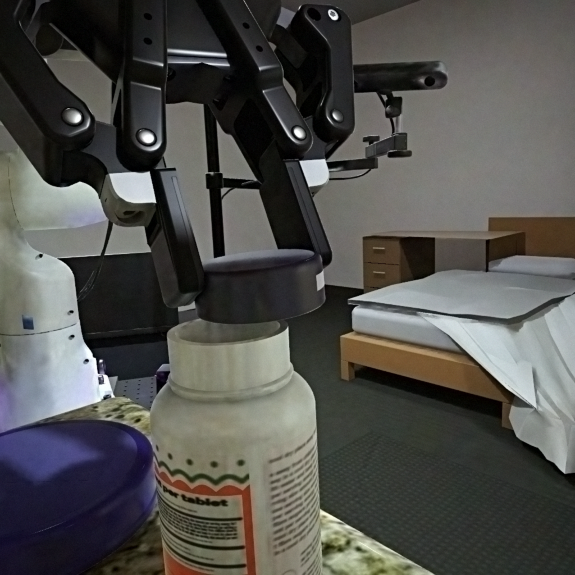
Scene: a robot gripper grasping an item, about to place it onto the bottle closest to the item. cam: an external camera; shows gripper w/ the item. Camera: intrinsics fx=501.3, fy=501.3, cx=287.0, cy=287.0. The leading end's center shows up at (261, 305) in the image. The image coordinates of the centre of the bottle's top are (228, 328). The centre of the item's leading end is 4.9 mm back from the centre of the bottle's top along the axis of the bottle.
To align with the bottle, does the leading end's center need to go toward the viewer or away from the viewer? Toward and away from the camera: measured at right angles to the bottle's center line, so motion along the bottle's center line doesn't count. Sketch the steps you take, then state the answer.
Leading end at (261, 305), bottle at (228, 328)
Gap along the axis ≈ 4.9 mm
Pushed straight on, it lands at (262, 321)
Its miss has a component of 4.4 px away from the viewer
Scale that way ≈ 0.8 px/mm
Offset = 4.4 / 0.8 = 5.5 mm
Final answer: Toward
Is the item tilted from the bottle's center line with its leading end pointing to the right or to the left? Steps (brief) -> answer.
Leading end at (261, 305)
10 mm back along its center line: (257, 274)
If it were straight, that would be at (259, 273)
The difference has a component of 1.8 px to the left
At about 3.28 px/mm, that's 1.8 / 3.28 = 0.5 mm
Its back end leans asin(0.5 / 10) = 3° that way, so its leading end points to the right
Final answer: Right
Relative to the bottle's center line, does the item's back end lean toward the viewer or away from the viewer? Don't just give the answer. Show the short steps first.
If it were straight, the item would be seen about 78° from end-on
It's seen about 76° from end-on
Its back end leans 78 - 76 = 2° toward the viewer, so its leading end points away from the viewer
Final answer: Toward
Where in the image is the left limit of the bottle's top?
(166, 332)
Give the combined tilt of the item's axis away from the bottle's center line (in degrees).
4°
